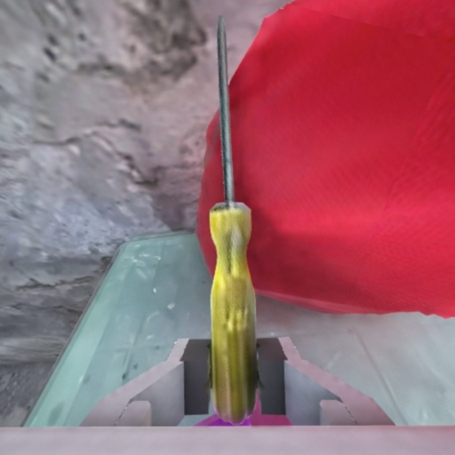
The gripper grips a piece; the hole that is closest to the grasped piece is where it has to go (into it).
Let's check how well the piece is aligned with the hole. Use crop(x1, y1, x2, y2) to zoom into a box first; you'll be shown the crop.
crop(120, 215, 360, 455)
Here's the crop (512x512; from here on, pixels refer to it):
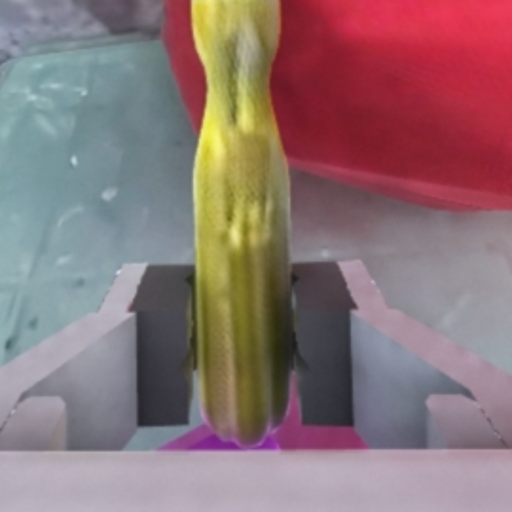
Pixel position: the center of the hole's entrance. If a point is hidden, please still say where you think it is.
x=227, y=462
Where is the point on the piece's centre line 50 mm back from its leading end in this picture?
x=237, y=151
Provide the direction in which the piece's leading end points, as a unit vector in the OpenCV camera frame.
[0.03, 1.00, 0.01]
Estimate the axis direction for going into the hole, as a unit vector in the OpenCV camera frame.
[0.12, 0.93, -0.35]
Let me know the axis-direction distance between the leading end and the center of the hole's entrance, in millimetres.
9.8 mm
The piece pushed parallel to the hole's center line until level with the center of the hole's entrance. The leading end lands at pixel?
x=251, y=482
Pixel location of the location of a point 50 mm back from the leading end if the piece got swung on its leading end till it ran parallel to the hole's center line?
x=216, y=143
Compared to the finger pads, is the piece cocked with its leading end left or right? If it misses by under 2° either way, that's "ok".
ok
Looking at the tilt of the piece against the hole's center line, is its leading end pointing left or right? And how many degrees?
Left, 4°
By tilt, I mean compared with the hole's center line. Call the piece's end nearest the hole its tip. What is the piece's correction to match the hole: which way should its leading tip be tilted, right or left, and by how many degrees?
Right, 4 degrees
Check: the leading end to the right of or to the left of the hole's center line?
Right
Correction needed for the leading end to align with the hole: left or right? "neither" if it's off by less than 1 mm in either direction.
Left
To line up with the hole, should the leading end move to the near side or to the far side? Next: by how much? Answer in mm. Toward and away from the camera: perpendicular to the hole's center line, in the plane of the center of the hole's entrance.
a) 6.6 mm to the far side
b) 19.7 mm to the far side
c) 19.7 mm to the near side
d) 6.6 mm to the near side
a
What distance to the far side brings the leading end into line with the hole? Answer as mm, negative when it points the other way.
6.6
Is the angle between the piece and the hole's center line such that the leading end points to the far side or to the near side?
Far side
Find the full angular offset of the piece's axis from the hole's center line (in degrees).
22°
